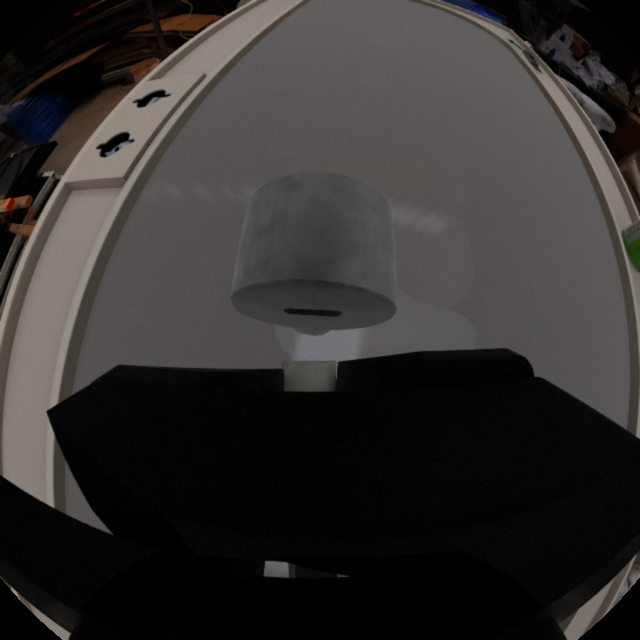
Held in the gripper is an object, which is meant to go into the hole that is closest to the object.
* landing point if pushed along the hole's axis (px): [312, 312]
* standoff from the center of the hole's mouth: 20 mm
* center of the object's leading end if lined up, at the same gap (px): [310, 360]
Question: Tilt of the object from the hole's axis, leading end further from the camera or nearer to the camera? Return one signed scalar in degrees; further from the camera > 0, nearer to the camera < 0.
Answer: +13
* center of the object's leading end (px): [309, 360]
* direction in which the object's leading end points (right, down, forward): [-0.02, -0.89, 0.45]
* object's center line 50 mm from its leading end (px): [310, 484]
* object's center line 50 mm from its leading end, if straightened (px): [302, 478]
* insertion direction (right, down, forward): [0.06, -0.97, 0.24]
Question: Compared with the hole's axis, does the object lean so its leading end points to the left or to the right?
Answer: left
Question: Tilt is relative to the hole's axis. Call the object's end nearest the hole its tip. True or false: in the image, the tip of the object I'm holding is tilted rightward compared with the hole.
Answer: False
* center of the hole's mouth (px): [313, 312]
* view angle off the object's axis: 72°
